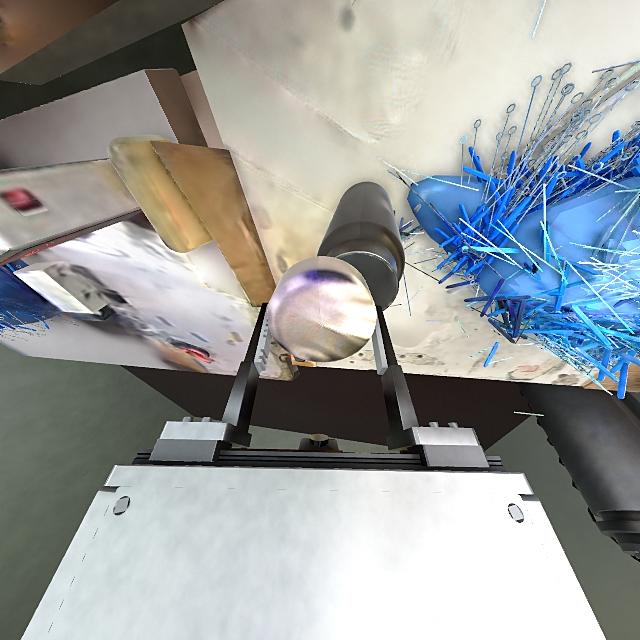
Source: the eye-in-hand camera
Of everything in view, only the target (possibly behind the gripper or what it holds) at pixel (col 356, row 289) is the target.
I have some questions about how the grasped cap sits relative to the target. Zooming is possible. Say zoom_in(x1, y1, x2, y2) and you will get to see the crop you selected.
zoom_in(200, 110, 440, 350)
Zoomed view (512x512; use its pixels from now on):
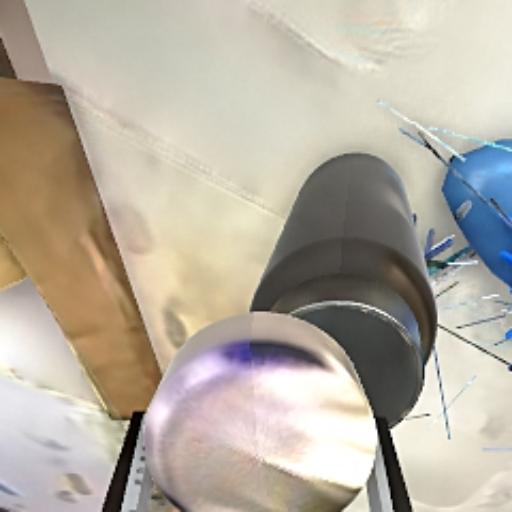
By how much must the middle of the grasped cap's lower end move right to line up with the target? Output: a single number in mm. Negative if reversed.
22.7
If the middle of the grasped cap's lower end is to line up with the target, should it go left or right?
right
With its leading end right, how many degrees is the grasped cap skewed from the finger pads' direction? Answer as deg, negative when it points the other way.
1
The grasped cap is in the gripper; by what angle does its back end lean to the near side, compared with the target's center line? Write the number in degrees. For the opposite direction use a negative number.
10
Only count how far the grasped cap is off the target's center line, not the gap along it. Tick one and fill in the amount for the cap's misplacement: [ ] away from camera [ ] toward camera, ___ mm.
Away from camera, 8.0 mm
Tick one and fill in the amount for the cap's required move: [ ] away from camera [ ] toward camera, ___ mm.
Toward camera, 8.0 mm
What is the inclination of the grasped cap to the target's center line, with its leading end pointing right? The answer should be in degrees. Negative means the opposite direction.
-8
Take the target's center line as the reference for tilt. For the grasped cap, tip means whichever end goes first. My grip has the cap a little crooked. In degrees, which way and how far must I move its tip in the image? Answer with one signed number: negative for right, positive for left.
-8°
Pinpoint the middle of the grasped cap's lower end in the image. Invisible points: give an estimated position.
[260, 412]
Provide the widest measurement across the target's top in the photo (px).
175
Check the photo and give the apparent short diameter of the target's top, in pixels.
143
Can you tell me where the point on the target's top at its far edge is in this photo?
[317, 444]
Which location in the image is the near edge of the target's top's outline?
[354, 300]
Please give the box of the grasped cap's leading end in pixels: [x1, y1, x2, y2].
[160, 312, 361, 489]
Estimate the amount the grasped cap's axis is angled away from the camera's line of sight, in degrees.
30
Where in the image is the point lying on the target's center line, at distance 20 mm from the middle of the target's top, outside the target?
[330, 419]
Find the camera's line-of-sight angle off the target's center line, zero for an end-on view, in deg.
35
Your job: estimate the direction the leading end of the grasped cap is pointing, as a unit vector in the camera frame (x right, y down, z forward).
[0.03, -0.57, 0.82]
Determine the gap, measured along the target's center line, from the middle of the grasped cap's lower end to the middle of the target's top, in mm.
13.1
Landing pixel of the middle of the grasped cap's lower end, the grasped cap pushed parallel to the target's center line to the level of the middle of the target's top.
[267, 390]
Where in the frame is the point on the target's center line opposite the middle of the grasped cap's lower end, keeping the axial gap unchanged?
[331, 406]
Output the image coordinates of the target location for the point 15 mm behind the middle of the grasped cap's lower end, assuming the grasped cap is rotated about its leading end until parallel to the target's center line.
[252, 441]
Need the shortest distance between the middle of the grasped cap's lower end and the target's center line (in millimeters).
24.1
